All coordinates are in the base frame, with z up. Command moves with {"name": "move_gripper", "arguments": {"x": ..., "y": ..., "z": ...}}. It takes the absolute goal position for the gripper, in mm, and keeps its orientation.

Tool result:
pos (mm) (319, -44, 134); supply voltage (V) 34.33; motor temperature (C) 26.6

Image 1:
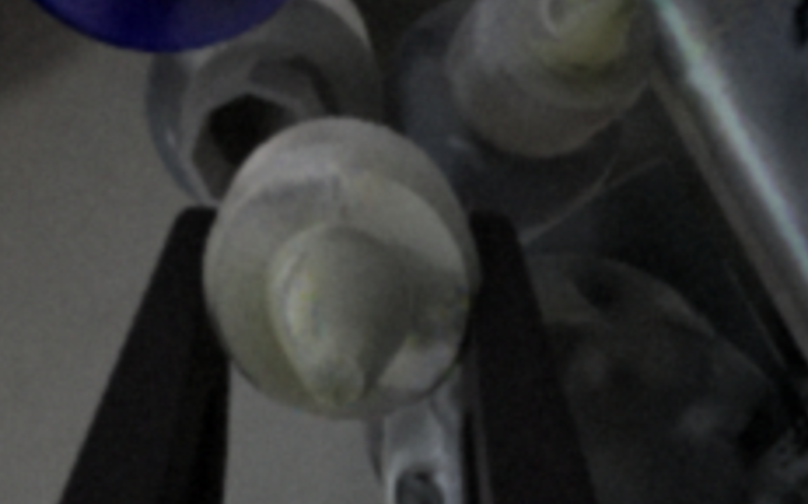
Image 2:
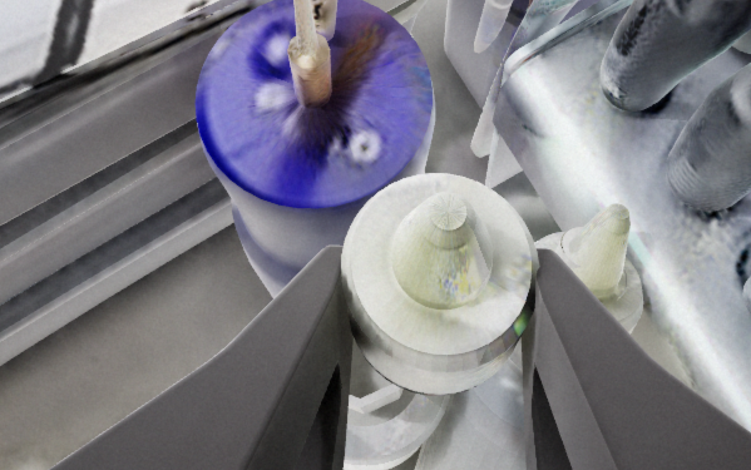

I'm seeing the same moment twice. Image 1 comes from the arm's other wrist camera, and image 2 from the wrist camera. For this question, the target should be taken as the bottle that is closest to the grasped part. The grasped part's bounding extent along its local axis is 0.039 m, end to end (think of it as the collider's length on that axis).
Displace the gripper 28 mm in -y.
{"name": "move_gripper", "arguments": {"x": 319, "y": -72, "z": 134}}
